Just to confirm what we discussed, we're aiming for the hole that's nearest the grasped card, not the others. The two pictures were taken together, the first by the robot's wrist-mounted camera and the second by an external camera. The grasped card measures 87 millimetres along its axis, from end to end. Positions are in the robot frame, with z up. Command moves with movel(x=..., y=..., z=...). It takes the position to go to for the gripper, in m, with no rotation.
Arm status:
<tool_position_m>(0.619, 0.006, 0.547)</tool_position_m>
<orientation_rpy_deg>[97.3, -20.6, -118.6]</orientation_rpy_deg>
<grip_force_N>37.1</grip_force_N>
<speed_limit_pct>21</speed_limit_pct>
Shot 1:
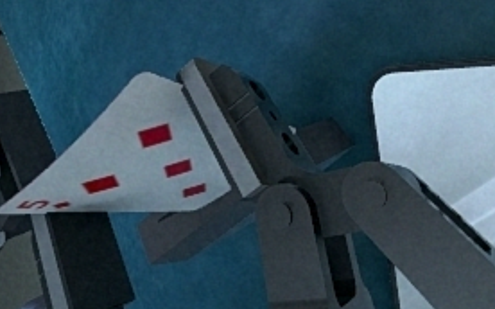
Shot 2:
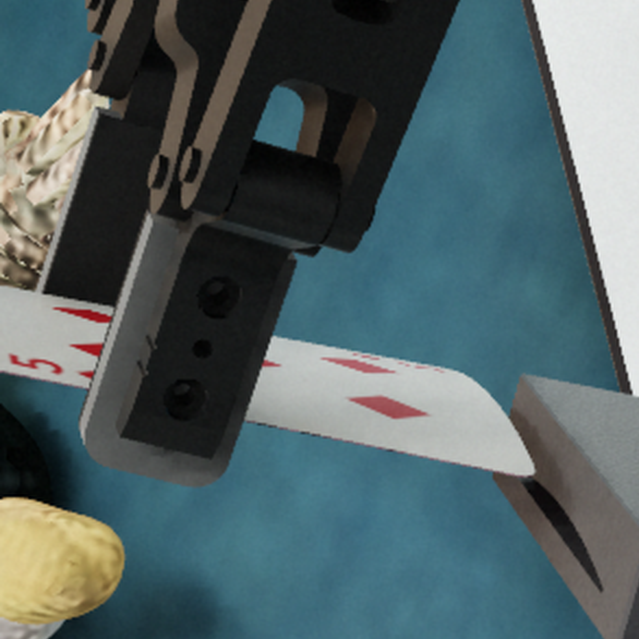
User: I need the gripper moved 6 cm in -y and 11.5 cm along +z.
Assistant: movel(x=0.619, y=-0.054, z=0.662)
